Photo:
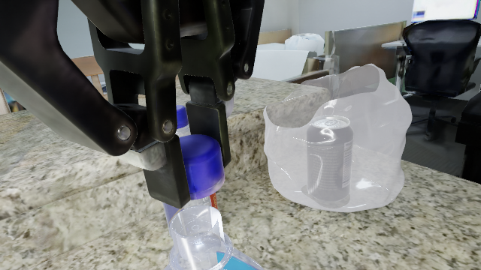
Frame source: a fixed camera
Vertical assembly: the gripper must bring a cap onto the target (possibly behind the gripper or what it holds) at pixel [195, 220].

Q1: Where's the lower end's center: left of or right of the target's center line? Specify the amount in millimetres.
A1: right, 4 mm
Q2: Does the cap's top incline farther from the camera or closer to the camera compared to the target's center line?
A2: closer
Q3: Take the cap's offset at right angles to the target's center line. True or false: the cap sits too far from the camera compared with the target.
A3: True
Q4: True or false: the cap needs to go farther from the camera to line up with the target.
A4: False
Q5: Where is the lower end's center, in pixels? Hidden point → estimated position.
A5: [196, 180]
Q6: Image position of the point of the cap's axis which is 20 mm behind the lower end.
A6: [190, 149]
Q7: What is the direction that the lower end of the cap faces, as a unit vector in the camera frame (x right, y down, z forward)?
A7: [0.08, 0.88, 0.47]
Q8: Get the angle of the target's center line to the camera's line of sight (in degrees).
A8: 53 degrees
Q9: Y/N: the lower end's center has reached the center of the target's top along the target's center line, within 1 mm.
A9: no
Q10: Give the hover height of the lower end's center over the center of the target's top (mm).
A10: 12 mm
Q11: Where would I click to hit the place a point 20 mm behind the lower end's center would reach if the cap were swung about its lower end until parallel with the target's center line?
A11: [190, 147]
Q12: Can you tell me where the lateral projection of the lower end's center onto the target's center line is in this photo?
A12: [191, 199]
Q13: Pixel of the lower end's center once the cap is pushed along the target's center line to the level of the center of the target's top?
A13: [199, 200]
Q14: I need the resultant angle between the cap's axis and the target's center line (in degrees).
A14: 6 degrees
